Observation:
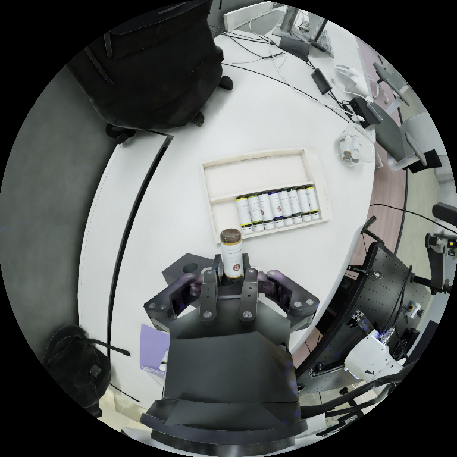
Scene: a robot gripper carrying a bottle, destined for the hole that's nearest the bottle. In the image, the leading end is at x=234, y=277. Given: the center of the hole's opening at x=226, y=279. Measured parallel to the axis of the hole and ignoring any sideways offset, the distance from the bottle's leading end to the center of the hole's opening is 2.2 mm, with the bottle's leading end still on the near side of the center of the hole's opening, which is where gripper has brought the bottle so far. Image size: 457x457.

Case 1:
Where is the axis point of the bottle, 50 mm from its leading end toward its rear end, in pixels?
x=231, y=248

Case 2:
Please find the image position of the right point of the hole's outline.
x=236, y=277

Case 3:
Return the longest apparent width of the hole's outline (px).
20 px

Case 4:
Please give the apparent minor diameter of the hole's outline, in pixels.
13 px

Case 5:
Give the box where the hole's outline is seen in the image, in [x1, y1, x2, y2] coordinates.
[216, 273, 236, 286]

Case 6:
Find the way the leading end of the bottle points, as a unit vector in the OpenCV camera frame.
[0.08, 0.85, 0.51]

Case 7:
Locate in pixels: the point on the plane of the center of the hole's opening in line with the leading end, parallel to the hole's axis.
x=234, y=278

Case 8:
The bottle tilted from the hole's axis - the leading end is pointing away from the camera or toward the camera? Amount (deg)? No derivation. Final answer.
Away, 8 degrees

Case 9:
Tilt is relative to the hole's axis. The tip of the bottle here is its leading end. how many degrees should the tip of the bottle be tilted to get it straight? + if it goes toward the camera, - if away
+8°

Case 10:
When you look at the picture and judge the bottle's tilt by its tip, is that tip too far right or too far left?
The tip is too far left.

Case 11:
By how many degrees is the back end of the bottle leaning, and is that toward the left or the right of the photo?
4°, toward the right.
